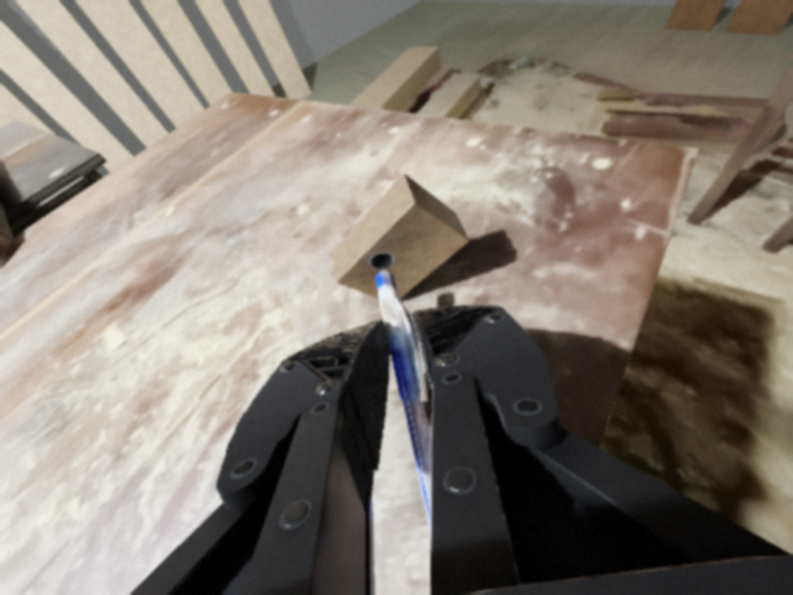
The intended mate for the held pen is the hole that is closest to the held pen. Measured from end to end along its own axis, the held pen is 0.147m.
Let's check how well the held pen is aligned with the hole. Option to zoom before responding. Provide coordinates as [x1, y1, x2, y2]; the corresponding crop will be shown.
[330, 180, 490, 340]
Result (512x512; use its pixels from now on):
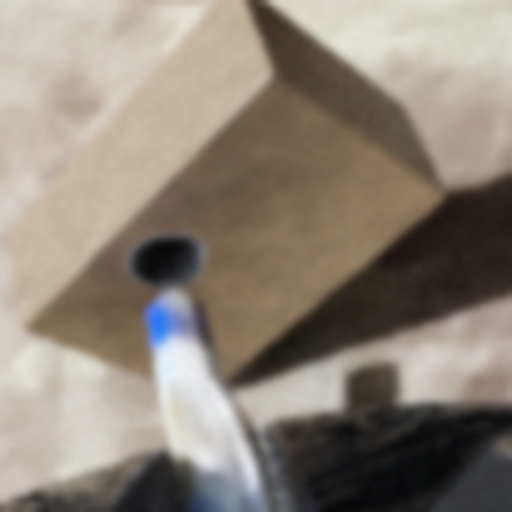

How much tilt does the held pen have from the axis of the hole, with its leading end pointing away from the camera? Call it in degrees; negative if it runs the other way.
-11

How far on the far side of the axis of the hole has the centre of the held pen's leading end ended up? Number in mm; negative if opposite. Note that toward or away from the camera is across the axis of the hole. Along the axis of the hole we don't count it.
1.8
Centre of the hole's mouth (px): (166, 263)
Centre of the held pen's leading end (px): (173, 300)
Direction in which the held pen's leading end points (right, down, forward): [-0.20, -0.88, 0.43]
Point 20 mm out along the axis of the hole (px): (190, 364)
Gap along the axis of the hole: 6.1 mm
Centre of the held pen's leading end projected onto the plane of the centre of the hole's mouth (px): (167, 271)
